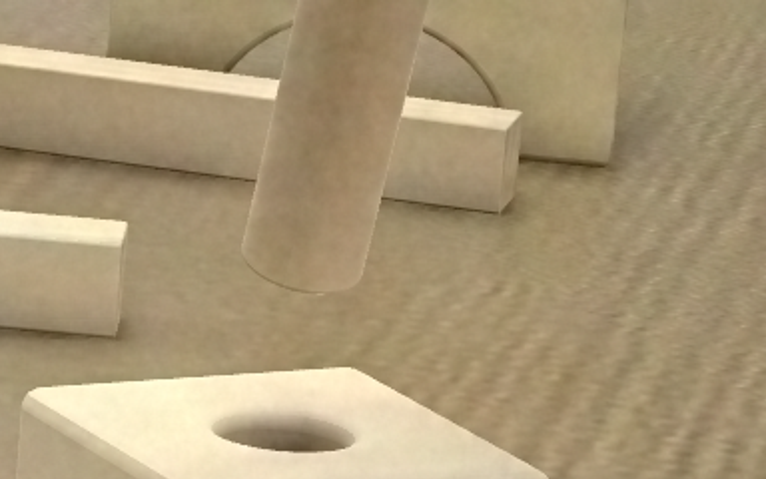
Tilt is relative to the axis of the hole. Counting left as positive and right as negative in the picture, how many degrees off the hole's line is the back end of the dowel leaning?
-7°

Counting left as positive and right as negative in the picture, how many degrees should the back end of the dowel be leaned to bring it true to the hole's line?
7°

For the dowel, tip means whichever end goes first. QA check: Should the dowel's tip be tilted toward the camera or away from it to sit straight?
The tip should be tilted 15° toward the camera.

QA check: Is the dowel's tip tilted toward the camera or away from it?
The tip is tilted 15° away from the camera.

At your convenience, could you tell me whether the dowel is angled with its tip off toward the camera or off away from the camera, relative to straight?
Away
